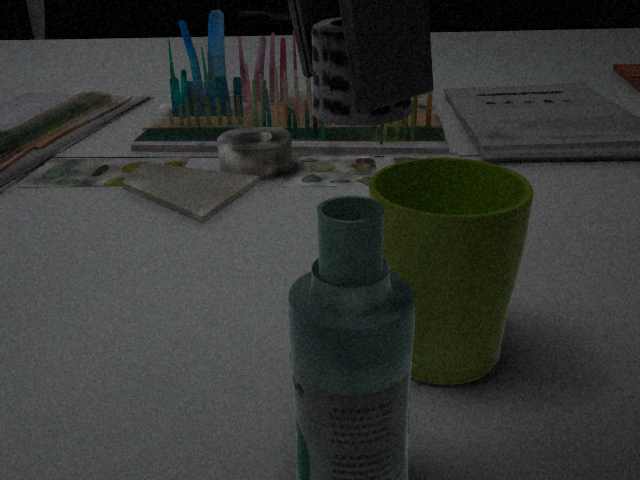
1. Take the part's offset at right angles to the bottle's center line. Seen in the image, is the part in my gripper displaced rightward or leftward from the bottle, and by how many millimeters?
Rightward, 3.4 mm
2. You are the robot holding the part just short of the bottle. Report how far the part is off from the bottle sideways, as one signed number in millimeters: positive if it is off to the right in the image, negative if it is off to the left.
+3.4 mm
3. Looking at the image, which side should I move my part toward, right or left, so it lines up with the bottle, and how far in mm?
Left, 3.4 mm
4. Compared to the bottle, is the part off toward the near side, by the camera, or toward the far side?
Toward the near side, 2.7 mm.
